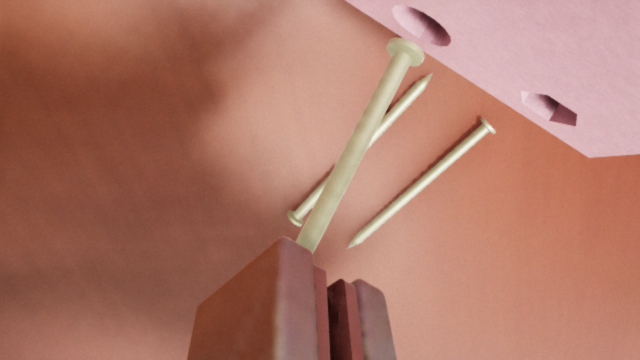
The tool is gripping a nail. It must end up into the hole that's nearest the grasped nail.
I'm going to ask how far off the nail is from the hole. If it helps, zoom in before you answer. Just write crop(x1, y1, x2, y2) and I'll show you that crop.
crop(260, 0, 500, 240)
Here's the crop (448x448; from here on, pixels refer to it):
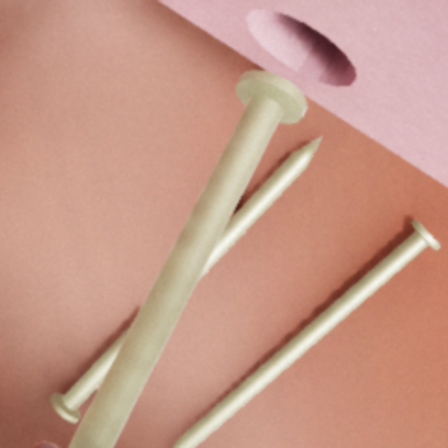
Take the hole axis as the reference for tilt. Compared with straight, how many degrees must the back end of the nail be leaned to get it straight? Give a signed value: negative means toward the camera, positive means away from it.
+10.0°
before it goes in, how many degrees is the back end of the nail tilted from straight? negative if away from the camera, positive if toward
+10.0°
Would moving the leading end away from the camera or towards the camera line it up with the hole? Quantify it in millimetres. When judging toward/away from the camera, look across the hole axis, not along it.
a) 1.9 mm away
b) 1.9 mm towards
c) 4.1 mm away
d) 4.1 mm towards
b
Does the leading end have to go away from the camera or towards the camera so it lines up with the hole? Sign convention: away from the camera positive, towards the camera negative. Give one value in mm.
-1.9
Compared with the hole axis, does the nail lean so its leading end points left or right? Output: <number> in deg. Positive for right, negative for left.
-4.4
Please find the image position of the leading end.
x=273, y=93
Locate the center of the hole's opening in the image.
x=300, y=49
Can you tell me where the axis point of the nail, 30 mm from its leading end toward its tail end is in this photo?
x=104, y=419
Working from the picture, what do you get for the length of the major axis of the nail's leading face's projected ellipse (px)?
74 px
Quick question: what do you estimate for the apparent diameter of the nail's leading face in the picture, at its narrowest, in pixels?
35 px
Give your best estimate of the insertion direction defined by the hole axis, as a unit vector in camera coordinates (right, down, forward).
[0.53, -0.85, 0.02]
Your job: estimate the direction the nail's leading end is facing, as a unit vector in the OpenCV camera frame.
[0.46, -0.87, 0.20]
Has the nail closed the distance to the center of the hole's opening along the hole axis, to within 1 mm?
no
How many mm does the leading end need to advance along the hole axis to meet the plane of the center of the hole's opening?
3.6 mm
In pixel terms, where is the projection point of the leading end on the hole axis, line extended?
x=277, y=86
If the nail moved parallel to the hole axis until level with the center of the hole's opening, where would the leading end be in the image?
x=296, y=56
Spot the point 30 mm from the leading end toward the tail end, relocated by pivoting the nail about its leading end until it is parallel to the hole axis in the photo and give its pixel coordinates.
x=76, y=406
